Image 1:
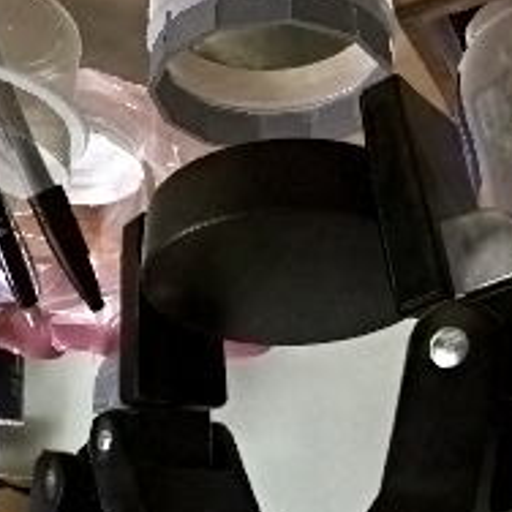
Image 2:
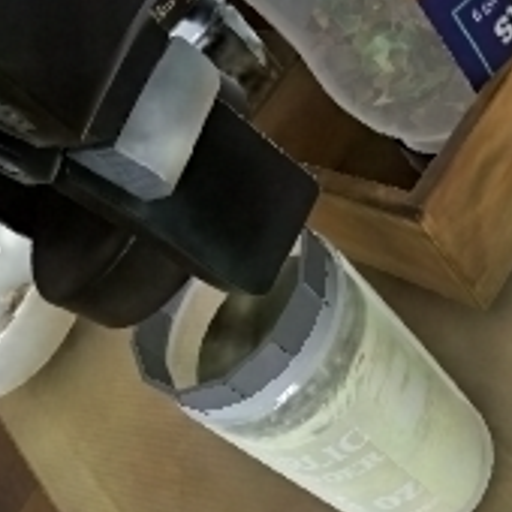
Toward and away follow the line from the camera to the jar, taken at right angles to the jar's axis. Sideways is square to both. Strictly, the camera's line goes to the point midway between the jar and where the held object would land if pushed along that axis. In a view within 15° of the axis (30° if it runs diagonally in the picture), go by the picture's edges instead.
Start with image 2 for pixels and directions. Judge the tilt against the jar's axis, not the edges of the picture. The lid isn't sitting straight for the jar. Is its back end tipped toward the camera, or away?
Away

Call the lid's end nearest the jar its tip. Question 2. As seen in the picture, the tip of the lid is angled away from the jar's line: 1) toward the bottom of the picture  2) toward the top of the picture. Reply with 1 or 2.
2

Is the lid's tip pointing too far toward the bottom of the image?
No

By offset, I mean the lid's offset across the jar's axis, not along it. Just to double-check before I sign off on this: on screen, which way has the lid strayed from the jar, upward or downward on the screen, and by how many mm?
Upward, 7.6 mm

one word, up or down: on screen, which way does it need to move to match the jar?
down

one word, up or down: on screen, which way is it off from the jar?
up
